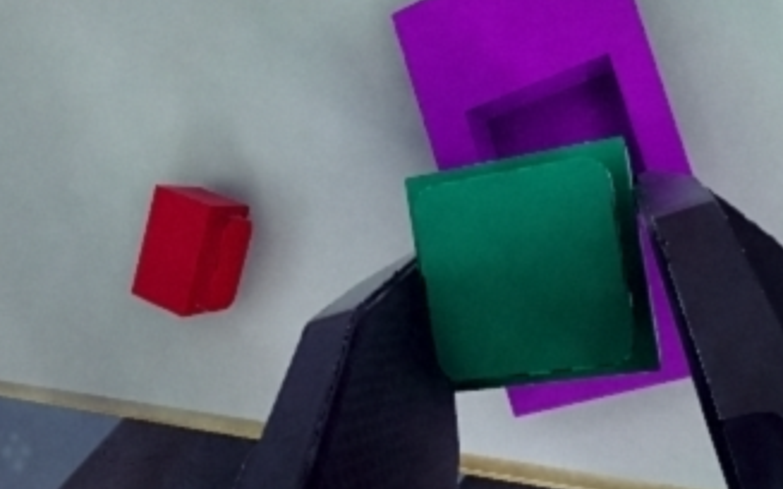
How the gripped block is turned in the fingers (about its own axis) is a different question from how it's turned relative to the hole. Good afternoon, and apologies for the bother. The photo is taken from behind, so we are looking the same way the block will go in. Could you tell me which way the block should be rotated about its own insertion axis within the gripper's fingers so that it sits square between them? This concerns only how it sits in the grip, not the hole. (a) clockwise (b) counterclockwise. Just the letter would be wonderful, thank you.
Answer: b
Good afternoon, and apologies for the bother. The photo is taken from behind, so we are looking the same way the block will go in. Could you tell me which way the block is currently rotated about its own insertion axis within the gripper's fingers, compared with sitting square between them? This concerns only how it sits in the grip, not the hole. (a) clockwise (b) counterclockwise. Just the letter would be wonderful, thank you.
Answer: a
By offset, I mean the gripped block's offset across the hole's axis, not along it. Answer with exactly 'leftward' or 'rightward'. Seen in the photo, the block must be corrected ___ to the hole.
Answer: leftward
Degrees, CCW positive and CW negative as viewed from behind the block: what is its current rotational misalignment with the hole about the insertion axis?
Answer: -8°
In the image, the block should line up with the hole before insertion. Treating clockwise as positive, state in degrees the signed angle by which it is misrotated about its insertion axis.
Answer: +8°
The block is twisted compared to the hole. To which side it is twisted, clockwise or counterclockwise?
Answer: Clockwise
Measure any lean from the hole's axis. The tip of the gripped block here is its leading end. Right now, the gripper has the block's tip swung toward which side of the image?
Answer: Left
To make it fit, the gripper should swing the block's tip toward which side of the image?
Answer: Right
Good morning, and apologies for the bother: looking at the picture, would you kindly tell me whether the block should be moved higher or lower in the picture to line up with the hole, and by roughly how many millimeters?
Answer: Higher, by 19.3 mm
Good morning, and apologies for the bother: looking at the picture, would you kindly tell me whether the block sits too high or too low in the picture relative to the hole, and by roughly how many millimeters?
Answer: Too low, by 19.3 mm
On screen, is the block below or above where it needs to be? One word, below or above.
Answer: below
